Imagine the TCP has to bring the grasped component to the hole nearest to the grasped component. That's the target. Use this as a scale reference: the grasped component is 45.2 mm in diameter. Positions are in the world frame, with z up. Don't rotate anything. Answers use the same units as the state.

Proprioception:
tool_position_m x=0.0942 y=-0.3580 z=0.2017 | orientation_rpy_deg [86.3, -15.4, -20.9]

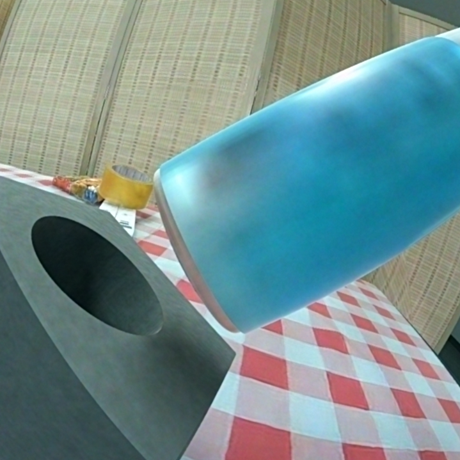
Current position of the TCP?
x=0.0942 y=-0.3580 z=0.2017
